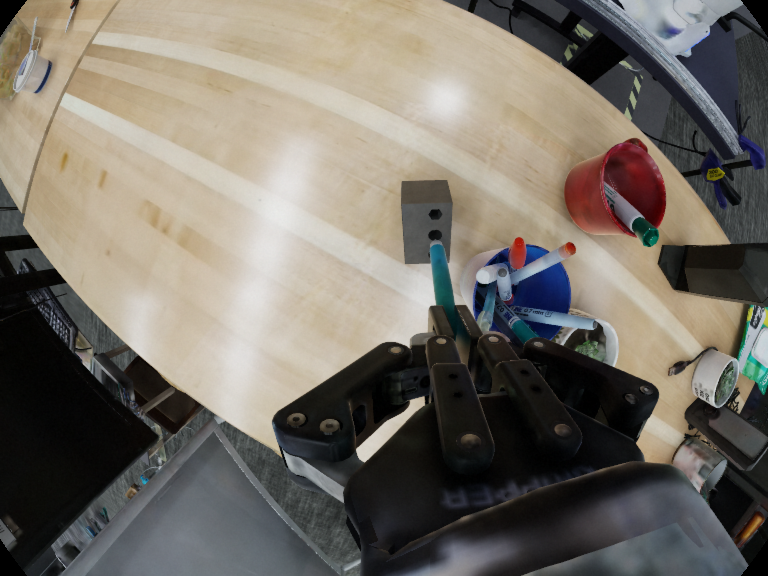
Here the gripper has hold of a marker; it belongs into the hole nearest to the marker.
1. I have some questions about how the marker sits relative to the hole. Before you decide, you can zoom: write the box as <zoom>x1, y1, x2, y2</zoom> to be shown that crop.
<zoom>390, 190, 490, 290</zoom>
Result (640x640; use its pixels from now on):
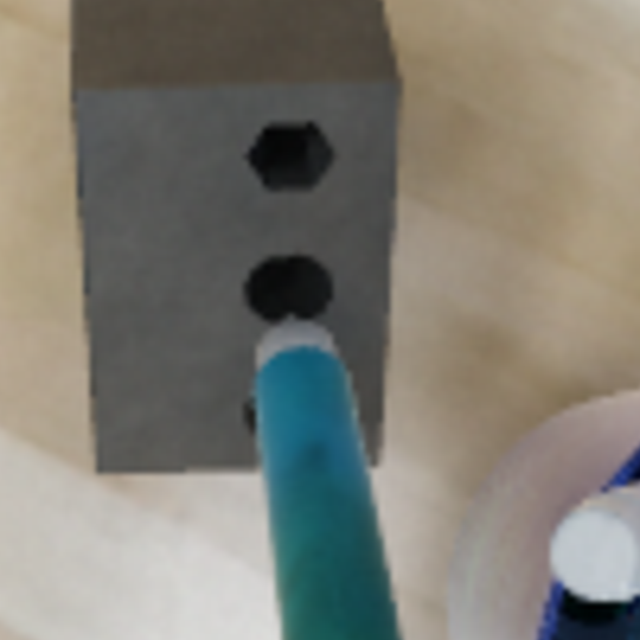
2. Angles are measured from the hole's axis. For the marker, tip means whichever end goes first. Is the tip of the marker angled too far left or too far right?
Too far left
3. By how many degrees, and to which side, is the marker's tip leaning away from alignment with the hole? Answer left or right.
2 degrees, left
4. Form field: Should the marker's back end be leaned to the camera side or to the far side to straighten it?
The back end should be leaned 7° to the far side.
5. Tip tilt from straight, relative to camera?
7° away from the camera.
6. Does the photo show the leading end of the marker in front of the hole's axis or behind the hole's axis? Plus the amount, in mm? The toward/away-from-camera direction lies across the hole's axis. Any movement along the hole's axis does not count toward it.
In front, 3.2 mm
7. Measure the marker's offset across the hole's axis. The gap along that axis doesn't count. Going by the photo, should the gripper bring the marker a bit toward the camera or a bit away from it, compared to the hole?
A bit away from the camera, 3.2 mm.
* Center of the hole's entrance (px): (289, 290)
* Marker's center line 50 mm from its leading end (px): (333, 587)
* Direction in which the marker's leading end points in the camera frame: [0.05, -0.63, 0.78]
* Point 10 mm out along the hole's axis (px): (295, 342)
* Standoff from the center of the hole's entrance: 9.7 mm
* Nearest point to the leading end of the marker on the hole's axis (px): (294, 340)
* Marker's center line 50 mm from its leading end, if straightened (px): (322, 635)
